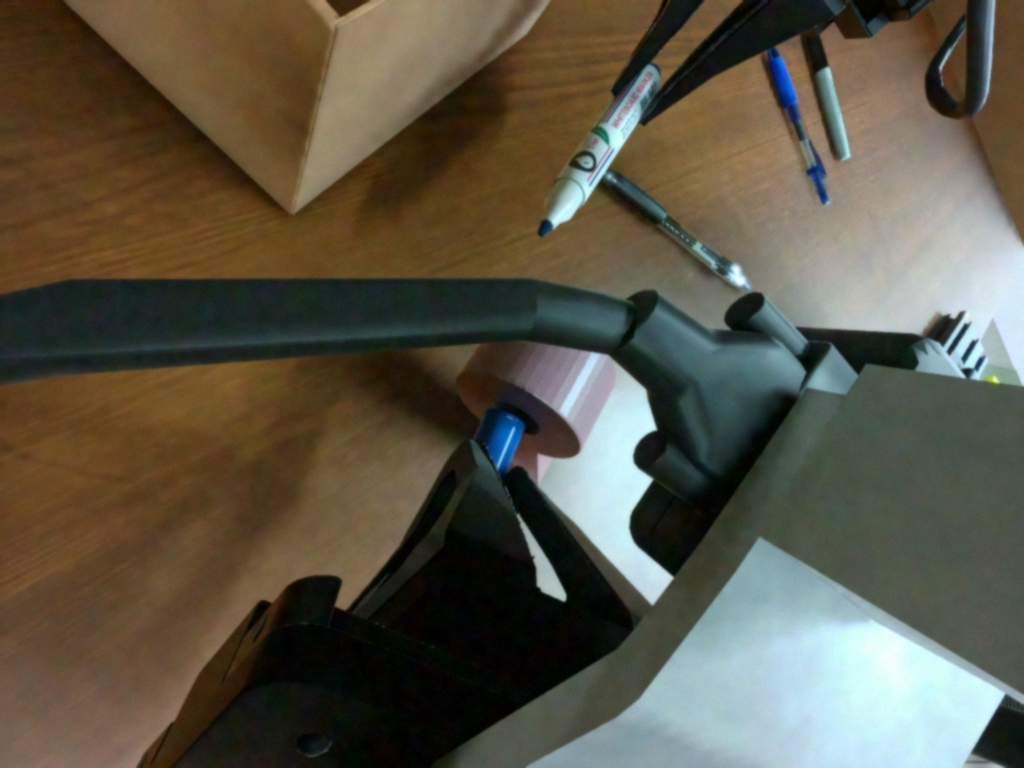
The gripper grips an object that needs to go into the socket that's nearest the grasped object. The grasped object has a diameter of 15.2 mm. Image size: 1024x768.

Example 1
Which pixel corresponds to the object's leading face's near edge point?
(508, 412)
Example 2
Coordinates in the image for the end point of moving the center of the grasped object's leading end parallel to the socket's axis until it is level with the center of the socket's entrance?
(510, 410)
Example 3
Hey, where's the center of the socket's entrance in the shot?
(515, 418)
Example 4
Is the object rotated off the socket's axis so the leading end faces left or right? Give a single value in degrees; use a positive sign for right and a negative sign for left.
-8
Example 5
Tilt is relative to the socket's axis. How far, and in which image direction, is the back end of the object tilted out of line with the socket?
8° to the right
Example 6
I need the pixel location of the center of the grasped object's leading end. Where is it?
(504, 419)
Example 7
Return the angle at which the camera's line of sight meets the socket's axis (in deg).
69°
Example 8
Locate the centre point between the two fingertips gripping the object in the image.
(483, 460)
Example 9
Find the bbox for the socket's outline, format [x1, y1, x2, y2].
[492, 401, 540, 434]
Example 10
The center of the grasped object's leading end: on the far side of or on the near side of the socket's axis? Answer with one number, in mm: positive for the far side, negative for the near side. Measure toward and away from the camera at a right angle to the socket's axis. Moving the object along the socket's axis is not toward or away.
-4.0
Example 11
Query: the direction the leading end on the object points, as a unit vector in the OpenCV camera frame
[0.36, -0.83, 0.43]
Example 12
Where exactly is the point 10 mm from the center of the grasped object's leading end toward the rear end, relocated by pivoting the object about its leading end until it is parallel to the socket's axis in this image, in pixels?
(490, 442)
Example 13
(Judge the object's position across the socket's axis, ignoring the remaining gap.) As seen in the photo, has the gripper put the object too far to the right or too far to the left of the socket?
It has put it too far to the left.
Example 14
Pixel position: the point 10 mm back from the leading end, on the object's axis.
(494, 444)
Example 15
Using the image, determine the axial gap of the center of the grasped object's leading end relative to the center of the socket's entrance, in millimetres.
4.0 mm
